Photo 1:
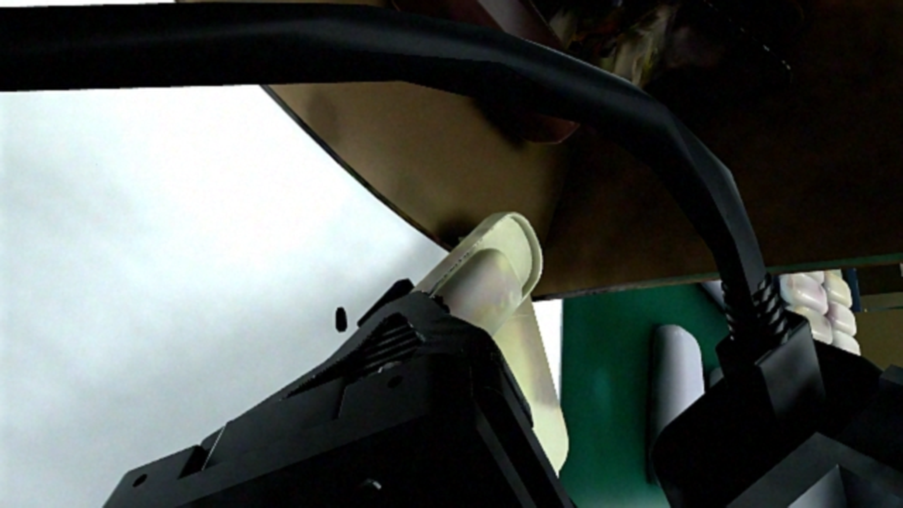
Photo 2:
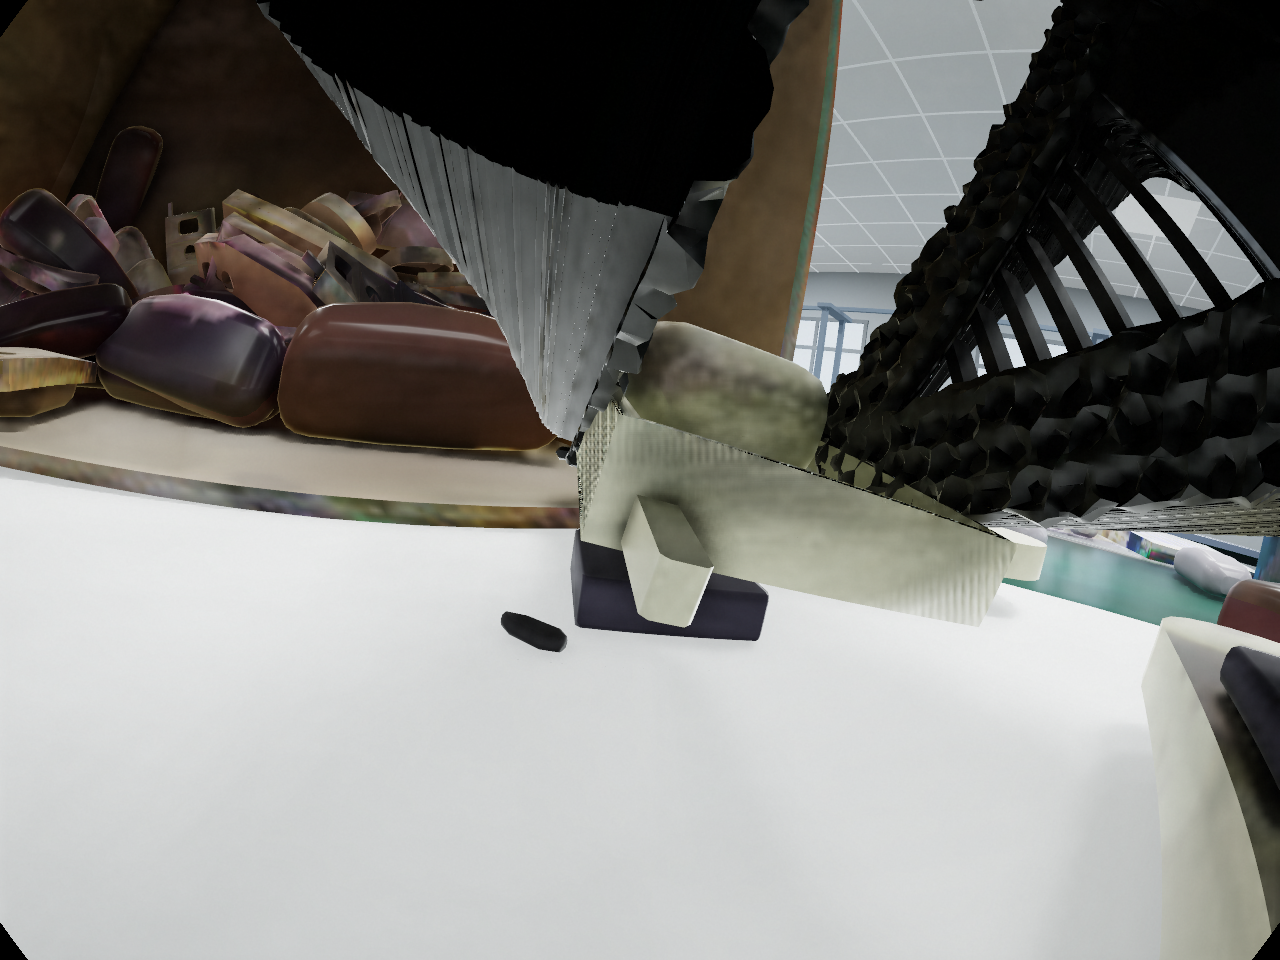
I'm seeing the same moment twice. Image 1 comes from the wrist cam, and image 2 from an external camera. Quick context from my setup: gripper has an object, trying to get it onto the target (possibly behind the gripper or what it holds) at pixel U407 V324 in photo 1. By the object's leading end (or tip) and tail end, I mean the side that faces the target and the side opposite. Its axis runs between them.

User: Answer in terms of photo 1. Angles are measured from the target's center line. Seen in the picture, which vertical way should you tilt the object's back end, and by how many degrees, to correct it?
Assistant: Up, 10.8°

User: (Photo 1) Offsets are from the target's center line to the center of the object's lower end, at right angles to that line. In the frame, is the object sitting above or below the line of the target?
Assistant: Below

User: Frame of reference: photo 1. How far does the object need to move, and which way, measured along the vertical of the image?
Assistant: 0.7 mm toward the top

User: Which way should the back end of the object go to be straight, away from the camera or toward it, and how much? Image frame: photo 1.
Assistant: Away from the camera, 2.1 degrees.

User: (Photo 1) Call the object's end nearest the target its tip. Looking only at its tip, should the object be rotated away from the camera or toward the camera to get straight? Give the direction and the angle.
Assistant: Toward the camera, 2.1°
